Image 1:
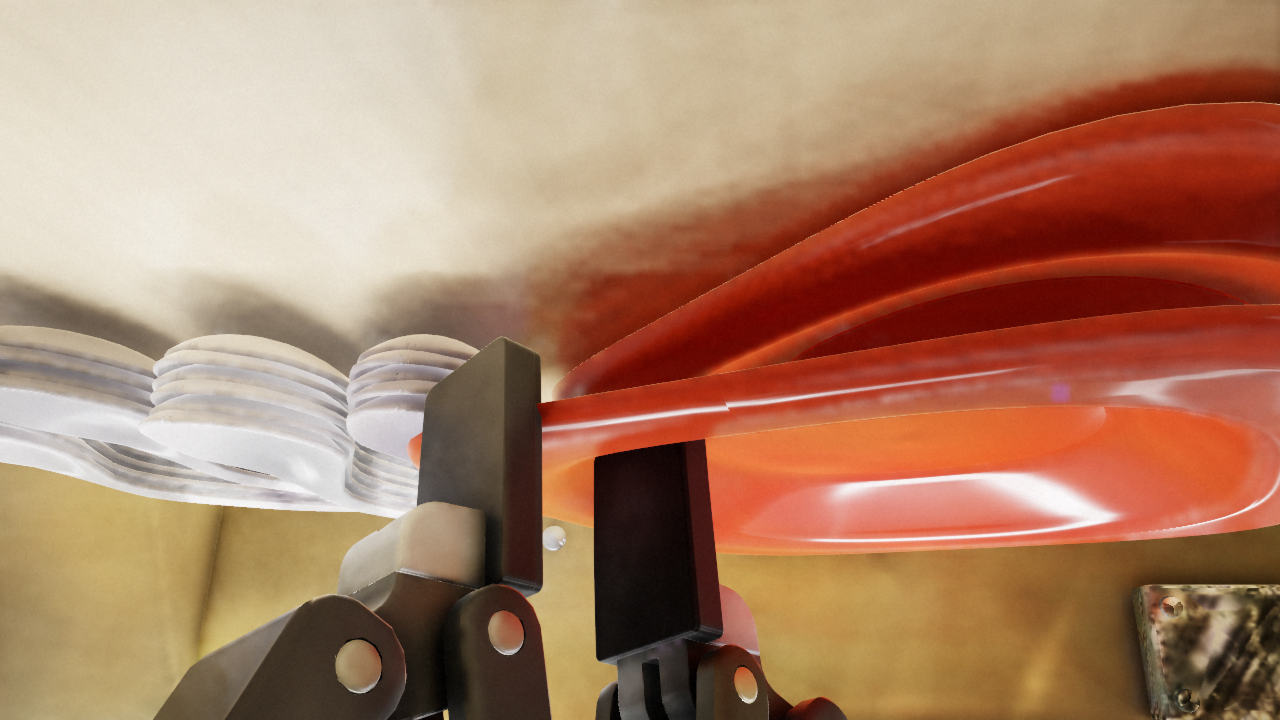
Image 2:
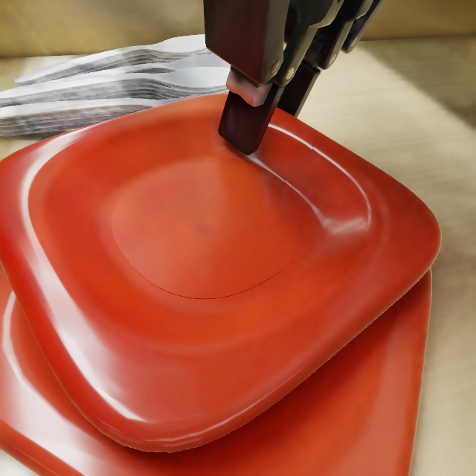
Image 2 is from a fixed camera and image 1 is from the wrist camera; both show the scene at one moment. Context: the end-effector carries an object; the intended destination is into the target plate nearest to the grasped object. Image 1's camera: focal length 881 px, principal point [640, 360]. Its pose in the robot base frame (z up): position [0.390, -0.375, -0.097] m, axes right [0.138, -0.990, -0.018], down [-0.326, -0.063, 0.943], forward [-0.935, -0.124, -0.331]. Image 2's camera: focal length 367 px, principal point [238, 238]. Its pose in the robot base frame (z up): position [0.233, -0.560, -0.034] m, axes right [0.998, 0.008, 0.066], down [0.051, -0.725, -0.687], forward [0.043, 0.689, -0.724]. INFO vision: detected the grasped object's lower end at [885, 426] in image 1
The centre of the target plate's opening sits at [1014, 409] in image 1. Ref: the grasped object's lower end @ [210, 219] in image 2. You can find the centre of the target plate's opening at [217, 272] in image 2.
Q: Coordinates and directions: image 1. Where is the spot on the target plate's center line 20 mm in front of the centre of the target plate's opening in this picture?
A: [1027, 509]

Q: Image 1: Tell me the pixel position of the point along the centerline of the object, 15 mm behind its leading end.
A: [891, 501]

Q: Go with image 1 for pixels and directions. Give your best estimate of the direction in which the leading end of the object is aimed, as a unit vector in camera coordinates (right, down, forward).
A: [0.02, -0.94, 0.33]

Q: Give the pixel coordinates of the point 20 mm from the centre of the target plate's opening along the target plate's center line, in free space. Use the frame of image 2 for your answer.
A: [218, 237]

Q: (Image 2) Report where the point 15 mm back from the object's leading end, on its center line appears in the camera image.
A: [210, 192]

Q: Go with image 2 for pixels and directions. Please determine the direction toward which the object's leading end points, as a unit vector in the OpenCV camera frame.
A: [-0.06, 0.69, 0.72]

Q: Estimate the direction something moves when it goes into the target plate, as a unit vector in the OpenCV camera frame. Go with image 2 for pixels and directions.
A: [-0.07, 0.69, 0.72]

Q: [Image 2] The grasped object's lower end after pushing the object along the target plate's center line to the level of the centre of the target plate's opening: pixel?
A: [210, 225]

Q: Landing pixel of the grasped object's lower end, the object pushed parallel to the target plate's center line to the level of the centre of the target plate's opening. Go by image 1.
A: [884, 408]

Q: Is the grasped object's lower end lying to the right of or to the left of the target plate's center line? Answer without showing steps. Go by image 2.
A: Left

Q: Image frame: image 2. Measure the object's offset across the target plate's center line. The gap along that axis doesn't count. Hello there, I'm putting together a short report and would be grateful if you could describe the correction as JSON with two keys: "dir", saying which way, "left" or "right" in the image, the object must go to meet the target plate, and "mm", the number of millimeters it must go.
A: {"dir": "right", "mm": 3}

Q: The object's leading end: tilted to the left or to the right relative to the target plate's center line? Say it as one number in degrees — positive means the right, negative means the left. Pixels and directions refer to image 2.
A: 0

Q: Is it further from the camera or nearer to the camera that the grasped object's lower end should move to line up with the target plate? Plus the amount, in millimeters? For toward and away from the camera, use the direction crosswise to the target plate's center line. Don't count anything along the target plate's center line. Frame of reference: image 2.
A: Nearer, 26 mm

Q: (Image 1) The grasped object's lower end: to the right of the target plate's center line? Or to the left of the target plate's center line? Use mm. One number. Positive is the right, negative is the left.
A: -25

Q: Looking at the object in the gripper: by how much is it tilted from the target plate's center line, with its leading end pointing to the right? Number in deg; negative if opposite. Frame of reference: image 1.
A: 0
